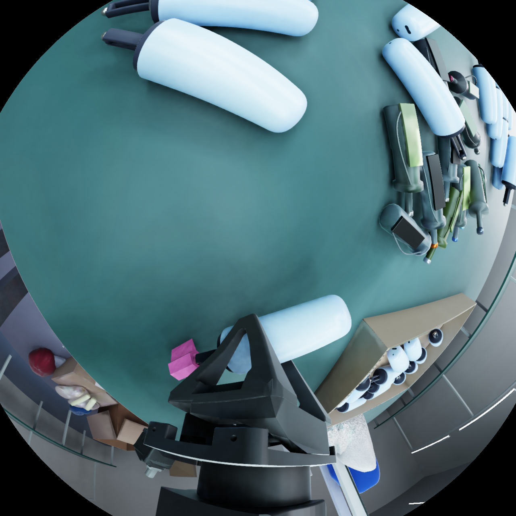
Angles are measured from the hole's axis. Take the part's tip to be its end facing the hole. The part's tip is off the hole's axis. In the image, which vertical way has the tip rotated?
Up
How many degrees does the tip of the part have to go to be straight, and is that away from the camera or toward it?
6°, toward the camera
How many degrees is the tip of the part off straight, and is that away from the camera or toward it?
6°, away from the camera
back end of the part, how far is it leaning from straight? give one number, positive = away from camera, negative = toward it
-6°
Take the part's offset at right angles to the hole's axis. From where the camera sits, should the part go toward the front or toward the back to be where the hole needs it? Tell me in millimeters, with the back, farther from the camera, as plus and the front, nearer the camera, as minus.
+5.4 mm
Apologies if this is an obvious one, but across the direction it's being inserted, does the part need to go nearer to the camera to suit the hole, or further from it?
further
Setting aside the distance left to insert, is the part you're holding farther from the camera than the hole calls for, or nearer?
Nearer
